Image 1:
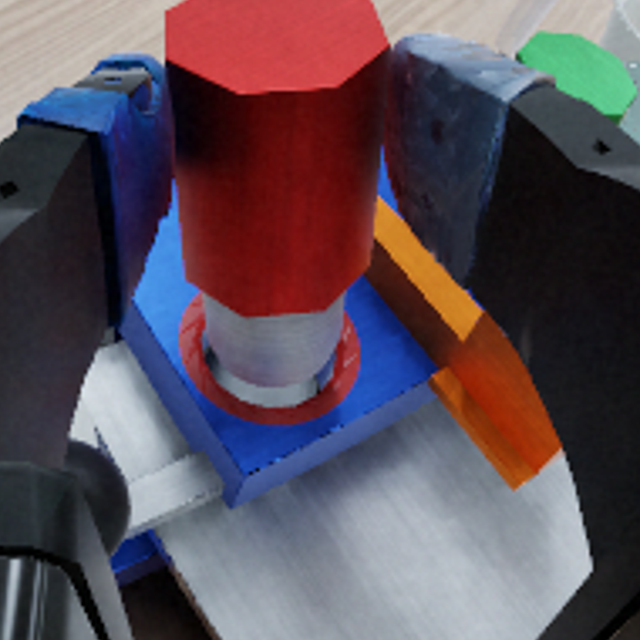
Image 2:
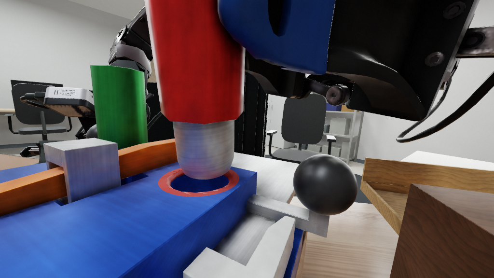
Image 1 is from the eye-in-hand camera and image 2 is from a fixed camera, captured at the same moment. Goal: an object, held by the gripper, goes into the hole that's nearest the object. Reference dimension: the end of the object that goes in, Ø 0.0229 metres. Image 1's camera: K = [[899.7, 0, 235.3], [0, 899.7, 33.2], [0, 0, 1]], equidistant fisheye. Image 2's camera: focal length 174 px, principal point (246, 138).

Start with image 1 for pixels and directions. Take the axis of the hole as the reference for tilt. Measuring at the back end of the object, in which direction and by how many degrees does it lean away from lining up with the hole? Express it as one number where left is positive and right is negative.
+11.7°
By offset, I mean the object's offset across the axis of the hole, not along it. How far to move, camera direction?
2.6 mm away from the camera.
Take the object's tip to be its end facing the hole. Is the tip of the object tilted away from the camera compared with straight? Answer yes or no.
no
